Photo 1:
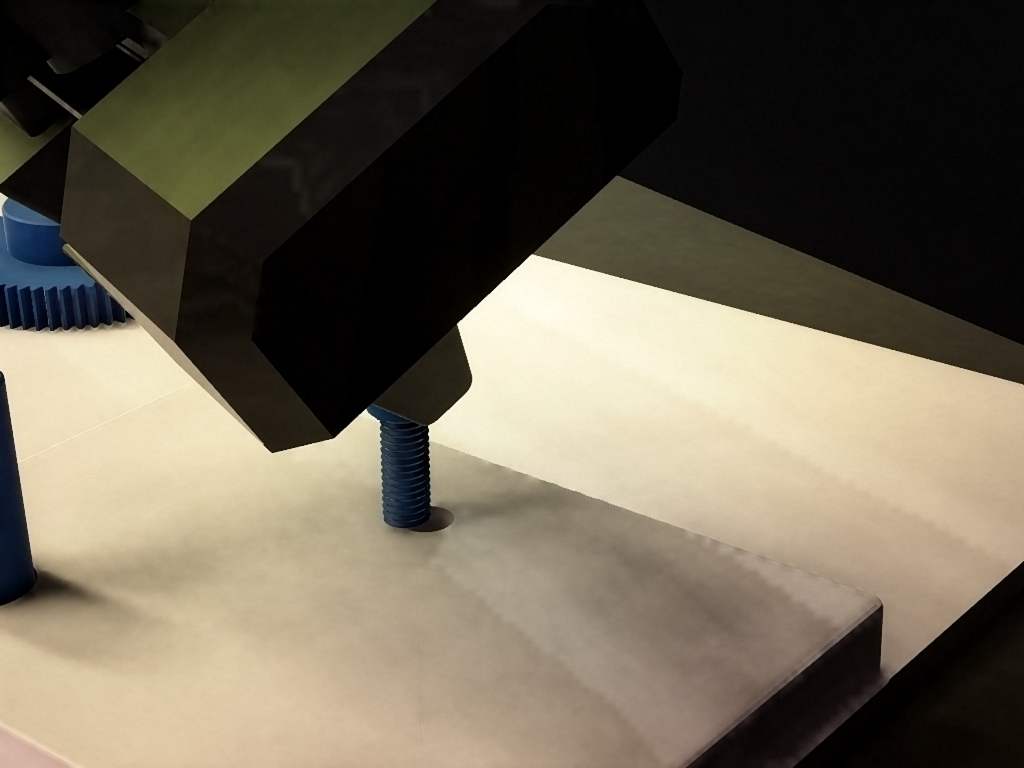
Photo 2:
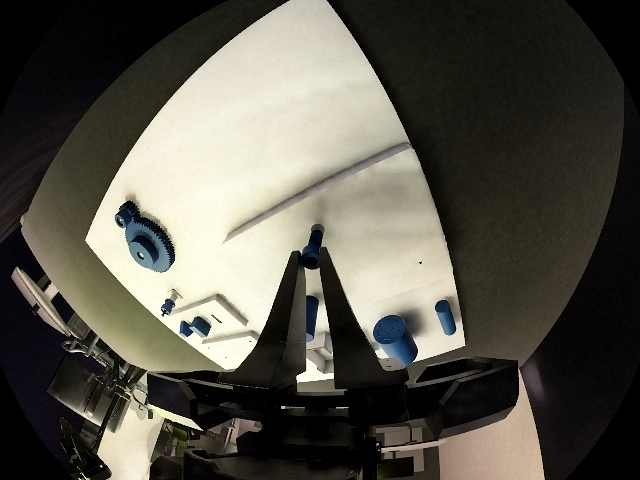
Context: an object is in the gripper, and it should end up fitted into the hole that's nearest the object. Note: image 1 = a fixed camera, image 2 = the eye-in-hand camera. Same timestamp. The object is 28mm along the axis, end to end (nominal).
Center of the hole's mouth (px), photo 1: (427, 518)
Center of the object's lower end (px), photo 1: (406, 517)
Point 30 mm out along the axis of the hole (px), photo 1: (418, 355)
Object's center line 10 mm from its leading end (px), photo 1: (405, 463)
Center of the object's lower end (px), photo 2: (316, 234)
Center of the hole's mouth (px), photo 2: (317, 229)
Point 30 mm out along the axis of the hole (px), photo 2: (312, 259)
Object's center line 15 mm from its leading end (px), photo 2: (314, 247)
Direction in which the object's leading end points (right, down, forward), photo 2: [0.10, -0.54, 0.83]
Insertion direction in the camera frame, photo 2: [0.10, -0.57, 0.82]
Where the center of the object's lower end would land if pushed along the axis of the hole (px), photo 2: (317, 234)
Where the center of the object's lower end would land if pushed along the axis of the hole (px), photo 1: (407, 520)
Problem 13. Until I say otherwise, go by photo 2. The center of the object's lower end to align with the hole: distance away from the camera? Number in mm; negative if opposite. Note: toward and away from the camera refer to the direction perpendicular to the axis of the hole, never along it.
-3.4
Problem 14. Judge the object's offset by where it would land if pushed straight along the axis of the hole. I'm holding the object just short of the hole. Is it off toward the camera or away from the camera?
It's off away from the camera.
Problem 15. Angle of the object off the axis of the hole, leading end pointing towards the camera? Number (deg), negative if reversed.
-2
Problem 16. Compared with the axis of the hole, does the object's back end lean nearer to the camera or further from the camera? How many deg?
2° nearer
